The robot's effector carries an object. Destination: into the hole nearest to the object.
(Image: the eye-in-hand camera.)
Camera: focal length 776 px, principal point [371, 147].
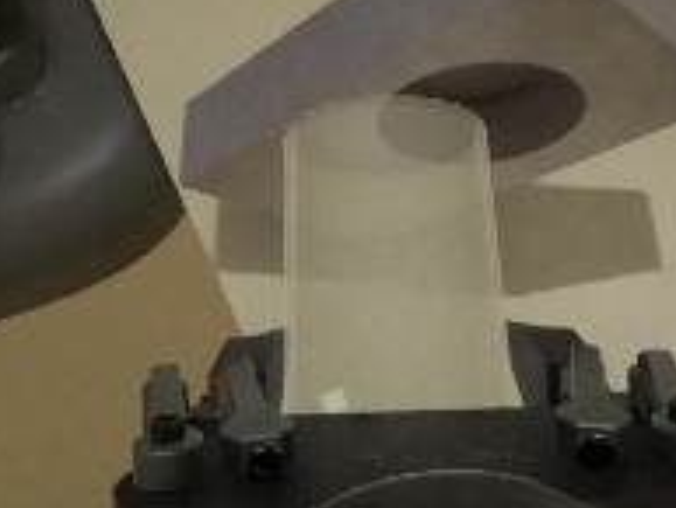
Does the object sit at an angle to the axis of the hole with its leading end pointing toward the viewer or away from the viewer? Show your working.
If it were straight, the object would be seen about 62° from end-on
It's seen about 67° from end-on
Its rear end leans 67 - 62 = 5° away from the viewer, so its leading end points toward the viewer
Answer: toward

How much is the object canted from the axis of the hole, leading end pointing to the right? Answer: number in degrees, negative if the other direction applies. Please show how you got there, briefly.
Leading end at [385, 139]
50 mm back along its center line: [393, 298]
If it were straight, that would be at [394, 294]
The difference has a component of 1.9 px to the left
At about 3.48 px/mm, that's 1.9 / 3.48 = 0.5 mm
Its rear end leans asin(0.5 / 50) = 1° that way, so its leading end points to the right
Answer: +1
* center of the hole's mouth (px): [480, 119]
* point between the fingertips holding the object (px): [393, 332]
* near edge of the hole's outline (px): [482, 62]
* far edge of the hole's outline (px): [479, 163]
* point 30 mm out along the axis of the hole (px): [491, 205]
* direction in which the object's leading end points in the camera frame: [-0.04, -0.92, 0.39]
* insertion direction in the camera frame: [-0.04, -0.89, 0.46]
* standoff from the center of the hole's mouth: 6.9 mm
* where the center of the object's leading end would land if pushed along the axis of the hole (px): [384, 119]
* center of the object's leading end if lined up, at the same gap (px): [483, 138]
